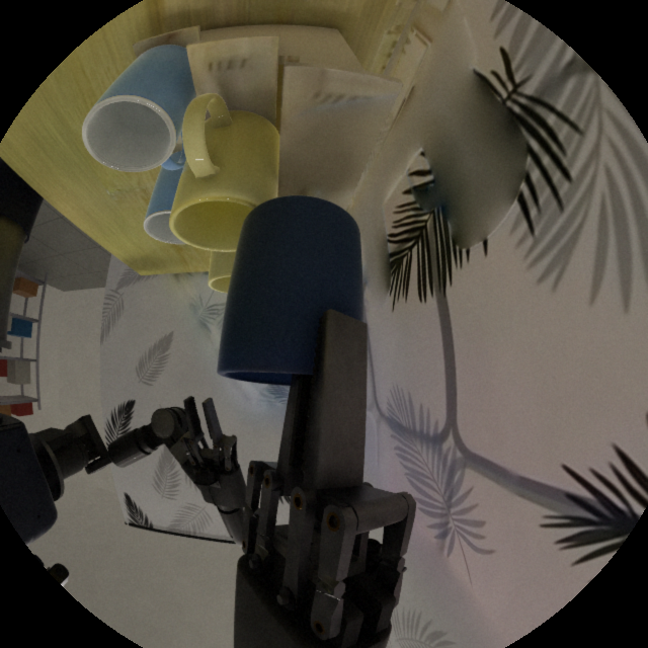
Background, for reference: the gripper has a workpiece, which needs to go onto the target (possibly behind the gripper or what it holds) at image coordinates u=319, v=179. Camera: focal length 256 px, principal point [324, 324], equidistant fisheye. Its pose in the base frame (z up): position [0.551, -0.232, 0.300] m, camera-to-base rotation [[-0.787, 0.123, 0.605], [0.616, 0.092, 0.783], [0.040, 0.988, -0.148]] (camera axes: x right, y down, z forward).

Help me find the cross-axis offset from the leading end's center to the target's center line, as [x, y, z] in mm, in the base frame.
[-10.6, 9.6, 0.0]
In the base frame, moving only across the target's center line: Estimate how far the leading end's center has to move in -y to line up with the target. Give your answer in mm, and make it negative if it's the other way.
-9.6
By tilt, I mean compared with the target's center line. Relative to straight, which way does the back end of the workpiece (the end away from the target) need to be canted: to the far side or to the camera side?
Far side
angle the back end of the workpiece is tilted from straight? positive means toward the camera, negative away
+9°
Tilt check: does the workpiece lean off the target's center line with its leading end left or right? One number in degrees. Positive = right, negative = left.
4
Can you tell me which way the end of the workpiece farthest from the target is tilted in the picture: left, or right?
Left
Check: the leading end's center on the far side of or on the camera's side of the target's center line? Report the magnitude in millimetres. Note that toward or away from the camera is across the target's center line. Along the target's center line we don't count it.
0.6 mm to the camera's side
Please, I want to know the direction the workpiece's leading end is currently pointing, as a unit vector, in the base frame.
[0.05, 0.17, -0.98]
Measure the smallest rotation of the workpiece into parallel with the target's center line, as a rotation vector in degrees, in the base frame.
[-10, 3, 0]
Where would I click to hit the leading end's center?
[300, 235]
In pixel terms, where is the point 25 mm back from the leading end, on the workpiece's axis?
[298, 266]
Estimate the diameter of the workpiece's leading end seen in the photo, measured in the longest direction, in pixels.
115
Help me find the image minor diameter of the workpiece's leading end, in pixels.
70
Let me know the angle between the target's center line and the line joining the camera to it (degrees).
49
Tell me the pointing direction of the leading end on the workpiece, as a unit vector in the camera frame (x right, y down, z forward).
[0.03, -0.95, 0.31]
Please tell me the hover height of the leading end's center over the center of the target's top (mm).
50.8
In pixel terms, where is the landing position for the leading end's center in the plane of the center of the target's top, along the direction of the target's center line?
[300, 179]
